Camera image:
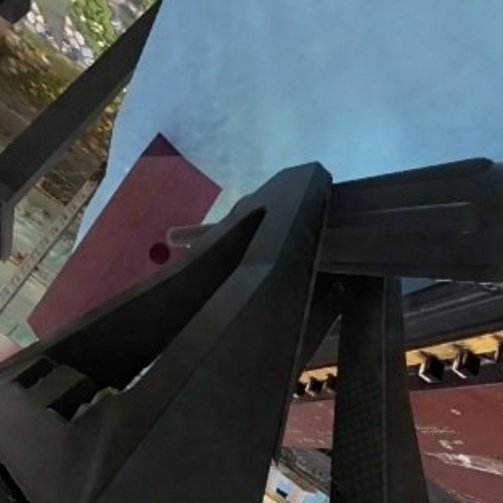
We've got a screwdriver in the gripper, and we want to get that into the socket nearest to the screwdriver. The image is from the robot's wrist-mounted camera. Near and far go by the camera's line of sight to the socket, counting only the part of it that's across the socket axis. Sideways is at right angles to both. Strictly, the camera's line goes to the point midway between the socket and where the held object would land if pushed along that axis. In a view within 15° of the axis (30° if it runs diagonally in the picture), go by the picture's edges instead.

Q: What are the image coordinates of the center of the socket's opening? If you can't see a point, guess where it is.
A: (159, 253)
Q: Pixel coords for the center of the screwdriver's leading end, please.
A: (172, 237)
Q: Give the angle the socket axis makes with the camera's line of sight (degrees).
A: 25°
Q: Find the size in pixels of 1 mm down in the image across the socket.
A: 2.7
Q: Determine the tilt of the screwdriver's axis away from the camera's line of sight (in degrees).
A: 25°
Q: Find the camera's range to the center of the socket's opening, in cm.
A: 21.1 cm
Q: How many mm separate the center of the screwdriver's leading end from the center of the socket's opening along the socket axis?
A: 19.8 mm
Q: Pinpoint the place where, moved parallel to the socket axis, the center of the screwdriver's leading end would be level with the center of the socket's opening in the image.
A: (151, 230)
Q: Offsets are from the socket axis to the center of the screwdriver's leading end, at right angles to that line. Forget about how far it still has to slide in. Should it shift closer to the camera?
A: No
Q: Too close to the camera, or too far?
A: Too close.
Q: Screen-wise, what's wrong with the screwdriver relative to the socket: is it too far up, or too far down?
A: It's too far up on the screen.
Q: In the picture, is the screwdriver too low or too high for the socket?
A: It's too high in the picture.
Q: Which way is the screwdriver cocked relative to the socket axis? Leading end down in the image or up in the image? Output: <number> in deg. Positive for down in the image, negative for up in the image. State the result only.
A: 8
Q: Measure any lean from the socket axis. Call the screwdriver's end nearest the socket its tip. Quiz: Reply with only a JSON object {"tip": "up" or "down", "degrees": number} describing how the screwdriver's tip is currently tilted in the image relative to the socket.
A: {"tip": "down", "degrees": 8}
